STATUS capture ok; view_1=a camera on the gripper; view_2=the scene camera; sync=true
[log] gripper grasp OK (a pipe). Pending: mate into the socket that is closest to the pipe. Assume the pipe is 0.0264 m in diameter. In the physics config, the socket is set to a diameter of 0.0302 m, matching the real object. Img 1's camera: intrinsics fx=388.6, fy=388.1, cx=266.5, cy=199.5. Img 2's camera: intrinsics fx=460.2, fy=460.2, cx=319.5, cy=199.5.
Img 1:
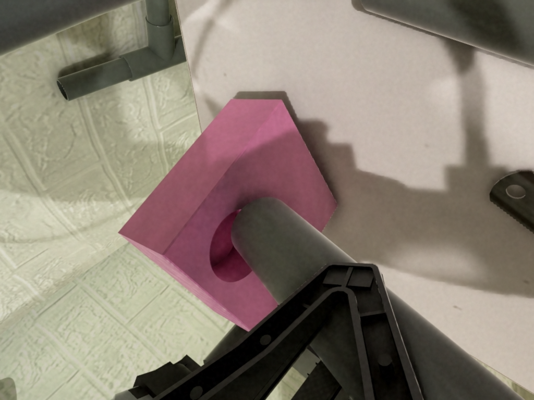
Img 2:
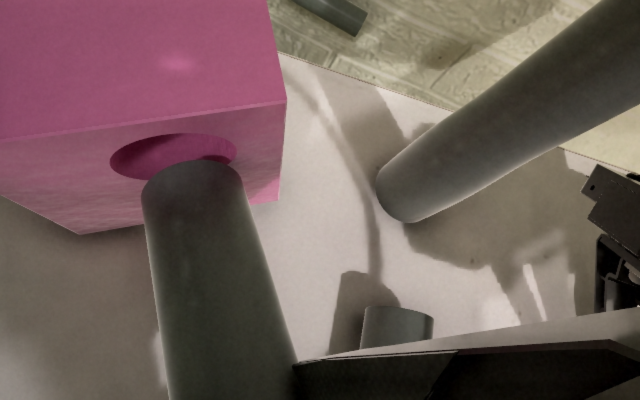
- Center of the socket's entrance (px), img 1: (239, 245)
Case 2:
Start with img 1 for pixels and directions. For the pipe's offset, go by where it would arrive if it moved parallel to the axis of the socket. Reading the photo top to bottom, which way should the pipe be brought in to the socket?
Toward the bottom
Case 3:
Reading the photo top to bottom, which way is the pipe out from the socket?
Toward the top
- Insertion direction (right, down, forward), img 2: [-0.21, -0.95, 0.24]
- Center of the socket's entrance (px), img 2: (176, 159)
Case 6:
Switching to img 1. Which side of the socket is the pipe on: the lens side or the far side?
the far side
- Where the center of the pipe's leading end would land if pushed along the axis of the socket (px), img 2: (190, 171)
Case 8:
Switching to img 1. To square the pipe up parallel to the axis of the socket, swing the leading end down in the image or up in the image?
Down
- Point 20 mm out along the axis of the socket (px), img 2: (187, 237)
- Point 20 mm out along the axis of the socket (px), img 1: (276, 259)
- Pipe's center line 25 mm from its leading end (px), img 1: (292, 259)
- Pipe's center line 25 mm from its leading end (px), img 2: (211, 274)
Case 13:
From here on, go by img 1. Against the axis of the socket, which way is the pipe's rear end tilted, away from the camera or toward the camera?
Toward
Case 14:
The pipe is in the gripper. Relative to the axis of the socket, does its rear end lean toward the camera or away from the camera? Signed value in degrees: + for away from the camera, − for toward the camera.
-14
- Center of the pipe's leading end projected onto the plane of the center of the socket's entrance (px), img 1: (250, 223)
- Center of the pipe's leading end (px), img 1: (261, 227)
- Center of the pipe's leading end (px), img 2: (193, 193)
